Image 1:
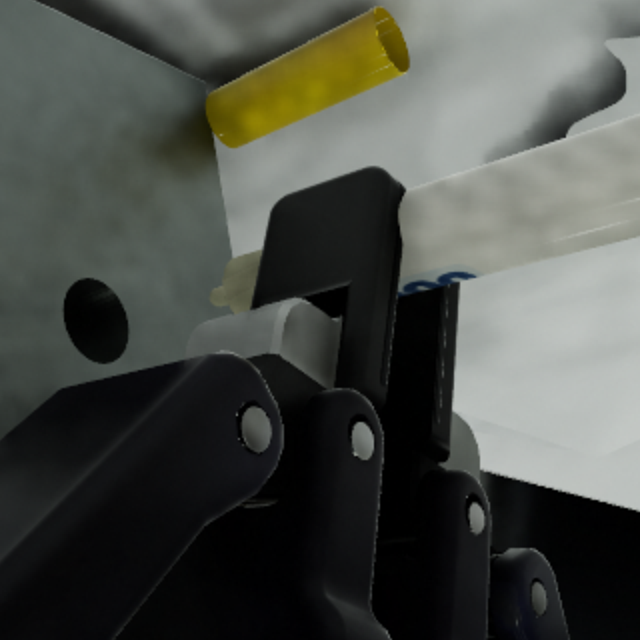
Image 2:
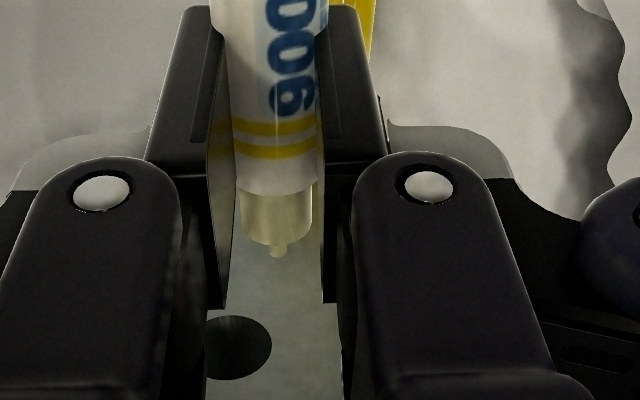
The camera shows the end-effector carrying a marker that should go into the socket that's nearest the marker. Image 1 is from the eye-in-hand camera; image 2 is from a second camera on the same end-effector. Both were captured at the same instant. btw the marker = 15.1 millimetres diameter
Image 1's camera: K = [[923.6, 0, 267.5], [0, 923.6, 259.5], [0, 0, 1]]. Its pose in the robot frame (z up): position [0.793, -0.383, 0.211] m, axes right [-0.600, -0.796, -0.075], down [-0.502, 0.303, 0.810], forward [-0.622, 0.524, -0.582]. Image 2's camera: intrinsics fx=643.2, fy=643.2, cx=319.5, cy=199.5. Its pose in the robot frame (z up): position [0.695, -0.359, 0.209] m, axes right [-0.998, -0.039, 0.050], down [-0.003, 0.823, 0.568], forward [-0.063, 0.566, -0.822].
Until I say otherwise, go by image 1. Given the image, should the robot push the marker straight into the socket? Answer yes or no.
No. Tilt the marker's back end 3° toward the top of the picture and 5° to the far side, pivoting on its leading end. Shift the marker 3.6 mm toward the top of the picture and 8.9 mm to the near side. Then slide it straight in.
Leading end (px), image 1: (211, 299)
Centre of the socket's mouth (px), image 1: (97, 320)
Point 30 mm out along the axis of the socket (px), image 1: (227, 270)
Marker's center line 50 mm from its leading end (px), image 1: (467, 225)
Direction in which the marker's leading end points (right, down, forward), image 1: [-0.77, 0.24, 0.59]
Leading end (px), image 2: (277, 255)
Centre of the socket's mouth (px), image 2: (228, 345)
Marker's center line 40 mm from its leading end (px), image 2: (270, 40)
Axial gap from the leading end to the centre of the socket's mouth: 18.7 mm
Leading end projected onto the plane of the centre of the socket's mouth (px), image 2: (277, 331)
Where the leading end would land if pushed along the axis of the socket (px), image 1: (134, 327)

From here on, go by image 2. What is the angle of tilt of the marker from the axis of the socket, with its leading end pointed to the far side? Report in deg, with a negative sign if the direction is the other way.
5

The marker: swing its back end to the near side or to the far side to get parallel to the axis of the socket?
Far side

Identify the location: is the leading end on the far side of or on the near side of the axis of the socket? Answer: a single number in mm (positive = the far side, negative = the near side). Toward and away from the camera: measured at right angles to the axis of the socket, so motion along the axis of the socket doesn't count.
2.9
